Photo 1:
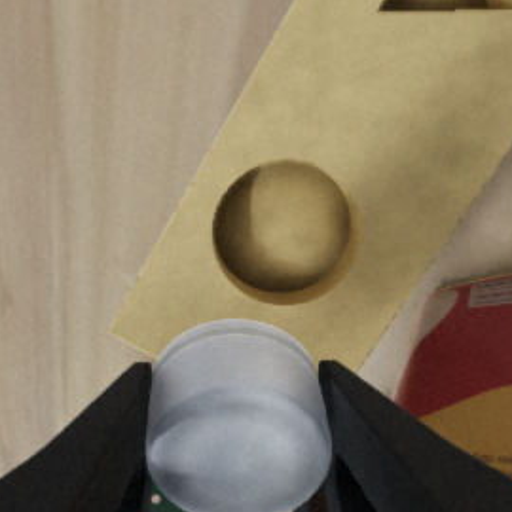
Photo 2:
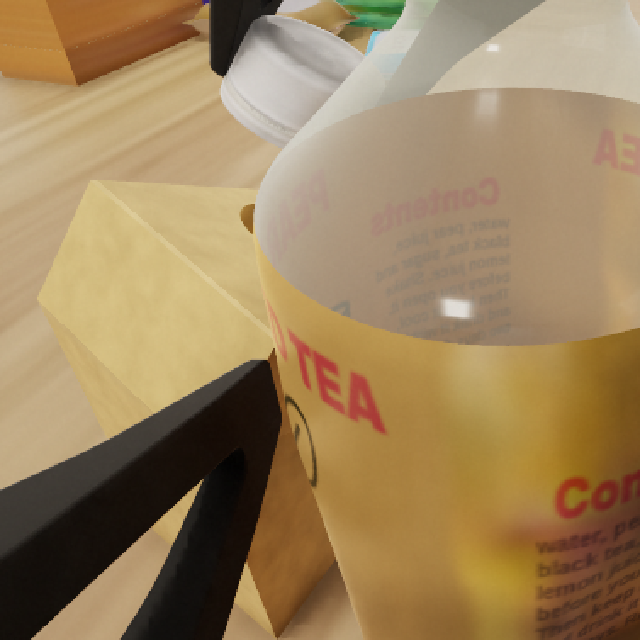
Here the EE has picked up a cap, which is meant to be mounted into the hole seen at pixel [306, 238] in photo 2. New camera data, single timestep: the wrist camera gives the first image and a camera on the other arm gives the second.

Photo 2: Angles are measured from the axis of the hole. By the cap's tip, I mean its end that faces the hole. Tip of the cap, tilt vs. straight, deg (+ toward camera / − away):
-13°

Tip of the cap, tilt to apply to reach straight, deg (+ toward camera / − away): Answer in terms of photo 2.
13°

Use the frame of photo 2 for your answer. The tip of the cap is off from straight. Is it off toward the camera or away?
away

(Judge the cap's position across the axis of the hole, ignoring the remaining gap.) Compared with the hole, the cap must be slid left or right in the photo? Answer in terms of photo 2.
Right

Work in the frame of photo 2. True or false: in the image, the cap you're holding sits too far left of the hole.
True

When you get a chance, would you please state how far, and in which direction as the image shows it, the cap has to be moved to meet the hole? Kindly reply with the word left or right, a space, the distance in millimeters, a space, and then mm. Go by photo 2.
right 15 mm

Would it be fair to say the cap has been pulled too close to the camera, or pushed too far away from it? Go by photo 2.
pulled
